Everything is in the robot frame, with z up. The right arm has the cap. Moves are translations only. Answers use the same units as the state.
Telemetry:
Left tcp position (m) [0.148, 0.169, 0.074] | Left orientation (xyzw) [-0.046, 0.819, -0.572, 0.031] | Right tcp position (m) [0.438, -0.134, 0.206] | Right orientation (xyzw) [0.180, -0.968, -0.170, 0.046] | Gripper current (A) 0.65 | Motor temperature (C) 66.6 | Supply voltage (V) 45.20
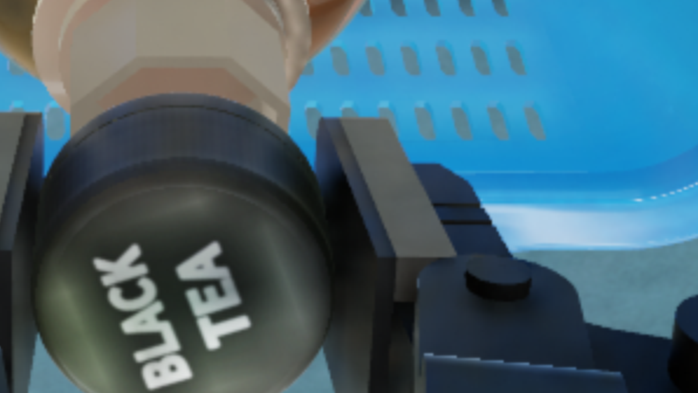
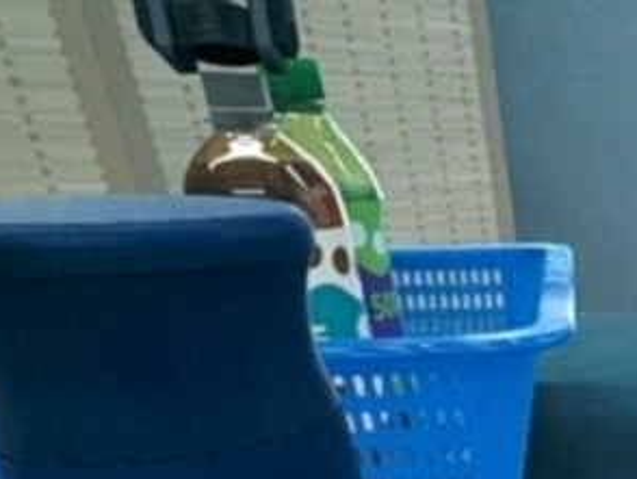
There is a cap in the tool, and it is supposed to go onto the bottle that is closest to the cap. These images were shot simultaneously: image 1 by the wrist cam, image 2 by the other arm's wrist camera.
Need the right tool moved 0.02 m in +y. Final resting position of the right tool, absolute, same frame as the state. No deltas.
[0.438, -0.114, 0.206]
